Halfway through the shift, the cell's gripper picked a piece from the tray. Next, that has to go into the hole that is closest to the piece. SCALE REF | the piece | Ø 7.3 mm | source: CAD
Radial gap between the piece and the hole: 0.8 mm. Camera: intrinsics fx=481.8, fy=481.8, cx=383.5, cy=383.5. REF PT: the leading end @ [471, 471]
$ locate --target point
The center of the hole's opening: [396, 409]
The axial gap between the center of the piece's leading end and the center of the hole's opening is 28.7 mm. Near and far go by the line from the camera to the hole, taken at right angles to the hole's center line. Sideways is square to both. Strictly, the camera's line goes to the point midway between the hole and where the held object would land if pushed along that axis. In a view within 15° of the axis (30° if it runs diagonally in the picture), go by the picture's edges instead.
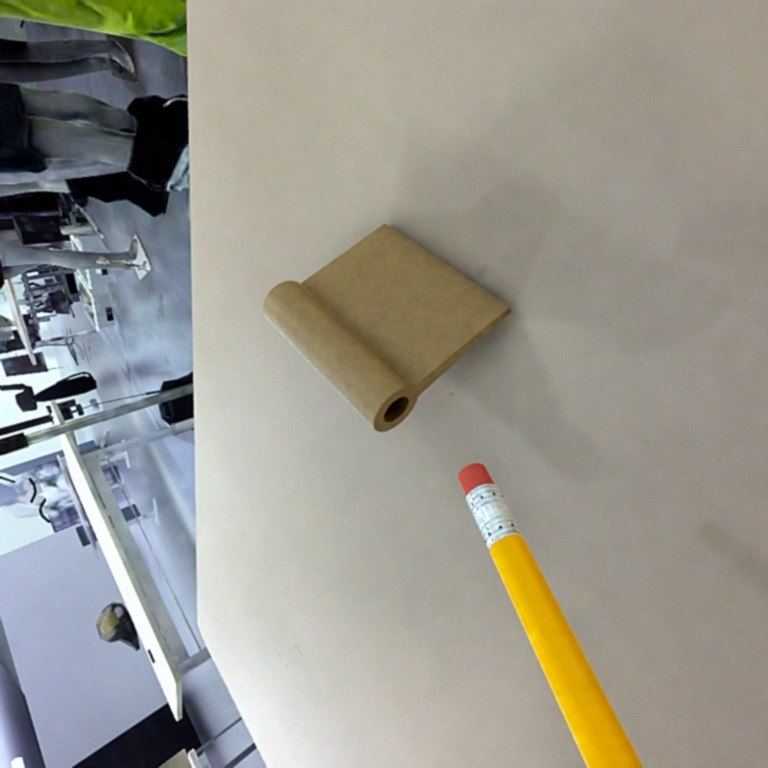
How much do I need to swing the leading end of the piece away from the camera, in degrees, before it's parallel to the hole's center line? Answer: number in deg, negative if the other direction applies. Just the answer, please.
-18
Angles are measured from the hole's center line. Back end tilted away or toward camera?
toward
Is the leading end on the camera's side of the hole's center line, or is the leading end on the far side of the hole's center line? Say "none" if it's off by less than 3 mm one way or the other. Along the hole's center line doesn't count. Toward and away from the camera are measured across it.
Camera's side
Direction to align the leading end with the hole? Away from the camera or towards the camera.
Away
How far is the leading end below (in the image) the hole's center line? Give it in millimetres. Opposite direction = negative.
-1.7
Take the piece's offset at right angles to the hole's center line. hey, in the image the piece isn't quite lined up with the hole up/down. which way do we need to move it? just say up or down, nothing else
down
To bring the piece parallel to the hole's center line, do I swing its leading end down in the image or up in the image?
Down
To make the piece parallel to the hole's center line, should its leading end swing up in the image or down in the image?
Down
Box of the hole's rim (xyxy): [383, 396, 408, 422]
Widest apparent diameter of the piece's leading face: 30 px
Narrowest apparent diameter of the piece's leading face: 16 px
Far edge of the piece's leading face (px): [475, 478]
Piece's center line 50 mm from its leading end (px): [598, 732]
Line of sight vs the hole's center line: 63 degrees
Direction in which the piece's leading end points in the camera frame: [-0.25, -0.65, 0.72]
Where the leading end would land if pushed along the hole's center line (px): [389, 394]
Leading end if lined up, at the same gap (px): [473, 483]
